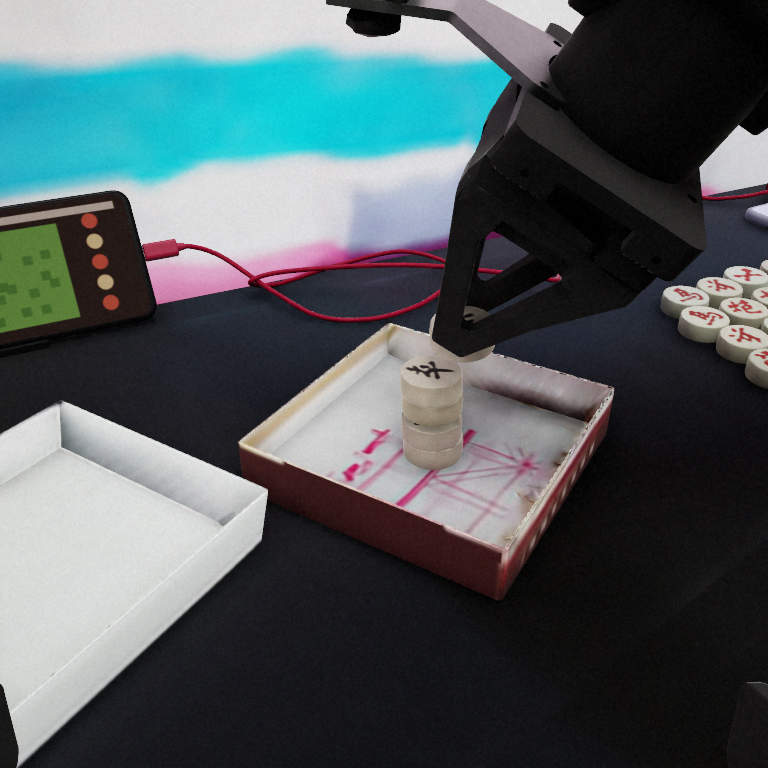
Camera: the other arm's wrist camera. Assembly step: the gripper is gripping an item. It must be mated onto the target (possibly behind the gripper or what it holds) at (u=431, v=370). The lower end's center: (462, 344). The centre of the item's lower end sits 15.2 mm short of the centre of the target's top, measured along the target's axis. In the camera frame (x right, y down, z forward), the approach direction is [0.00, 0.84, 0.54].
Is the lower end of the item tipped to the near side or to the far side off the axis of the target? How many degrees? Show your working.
If it were straight, the item would be seen about 60° from end-on
It's seen about 54° from end-on
Its back end leans 60 - 54 = 6° to the near side, so its lower end points to the far side
Final answer: Far side, 6°
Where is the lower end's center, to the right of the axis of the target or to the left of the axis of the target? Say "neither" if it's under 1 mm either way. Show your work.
Lower end at (462, 344), target at (431, 370)
Gap along the axis ≈ 15.2 mm
Pushed straight on, it lands at (460, 375)
Its miss has a component of 29.1 px right
Scale that way ≈ 2.39 px/mm
Offset = 29.1 / 2.39 = 12.2 mm
Final answer: Right
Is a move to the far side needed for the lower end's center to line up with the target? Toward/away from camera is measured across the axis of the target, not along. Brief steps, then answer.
Lower end at (462, 344), target at (431, 370)
Gap along the axis ≈ 15.2 mm
Pushed straight on, it lands at (460, 375)
Its miss has a component of 3.8 px to the near side
Scale that way ≈ 1.26 px/mm
Offset = 3.8 / 1.26 = 3.0 mm
Final answer: Yes
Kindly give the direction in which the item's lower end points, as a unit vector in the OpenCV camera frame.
[0.04, 0.77, 0.63]
